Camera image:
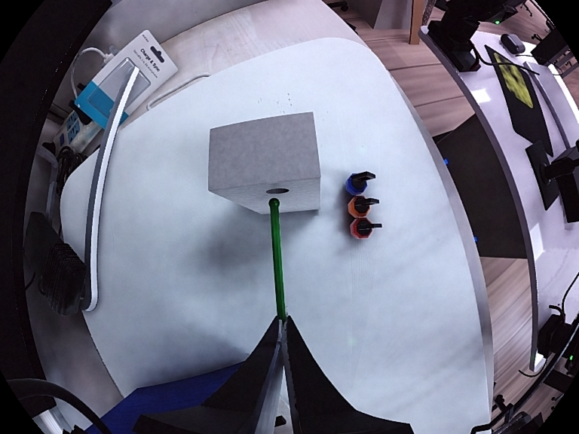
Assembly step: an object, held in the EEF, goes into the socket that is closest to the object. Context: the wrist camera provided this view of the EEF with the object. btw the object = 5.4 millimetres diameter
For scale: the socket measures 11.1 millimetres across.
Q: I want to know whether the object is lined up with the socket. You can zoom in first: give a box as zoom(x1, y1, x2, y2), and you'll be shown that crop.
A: zoom(220, 170, 320, 270)
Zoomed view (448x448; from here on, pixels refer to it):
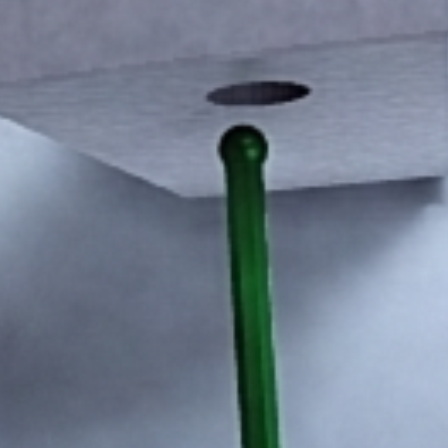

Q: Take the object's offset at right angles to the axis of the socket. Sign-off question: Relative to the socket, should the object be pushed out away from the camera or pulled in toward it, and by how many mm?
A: In toward the camera, 4 mm

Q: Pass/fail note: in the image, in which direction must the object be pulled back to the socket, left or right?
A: Right

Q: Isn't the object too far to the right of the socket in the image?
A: No

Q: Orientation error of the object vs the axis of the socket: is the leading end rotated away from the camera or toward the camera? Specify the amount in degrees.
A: 0°
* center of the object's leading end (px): (241, 124)
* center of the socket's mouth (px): (258, 94)
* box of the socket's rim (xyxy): [205, 81, 310, 106]
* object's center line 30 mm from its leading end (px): (258, 405)
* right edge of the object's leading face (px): (264, 123)
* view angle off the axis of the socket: 77°
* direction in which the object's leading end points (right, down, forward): [-0.06, -0.99, 0.12]
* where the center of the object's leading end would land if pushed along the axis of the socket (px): (240, 103)
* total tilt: 1°
